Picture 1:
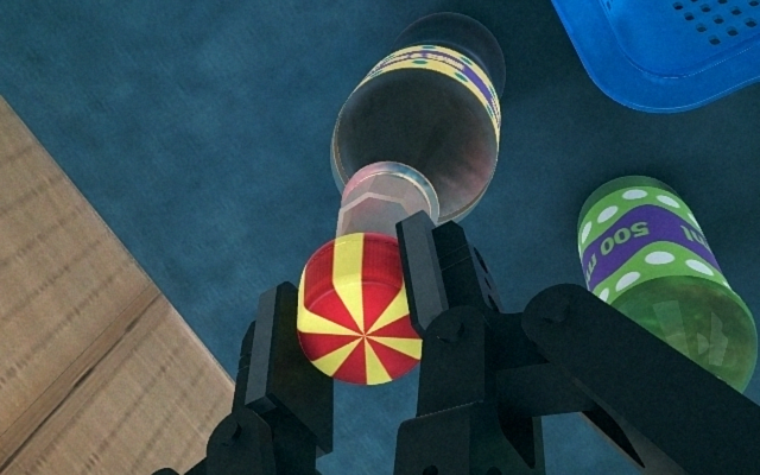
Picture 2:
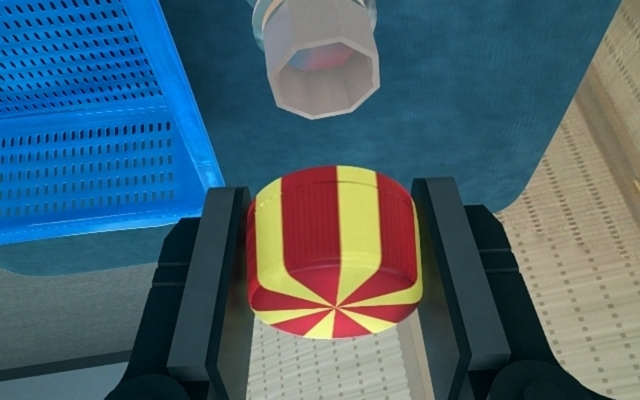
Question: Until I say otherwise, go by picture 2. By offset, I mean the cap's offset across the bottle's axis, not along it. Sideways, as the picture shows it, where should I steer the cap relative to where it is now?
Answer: Further right

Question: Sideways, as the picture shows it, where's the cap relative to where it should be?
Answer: Too far left

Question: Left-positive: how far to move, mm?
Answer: -4 mm

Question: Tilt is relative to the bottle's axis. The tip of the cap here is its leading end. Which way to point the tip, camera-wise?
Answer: Toward the camera.

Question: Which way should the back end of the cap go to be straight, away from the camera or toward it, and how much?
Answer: Away from the camera, 8 degrees.

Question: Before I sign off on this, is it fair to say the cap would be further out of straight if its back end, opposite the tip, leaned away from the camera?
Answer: No

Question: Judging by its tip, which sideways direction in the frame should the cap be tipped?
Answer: Left

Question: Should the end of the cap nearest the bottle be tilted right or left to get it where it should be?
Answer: left
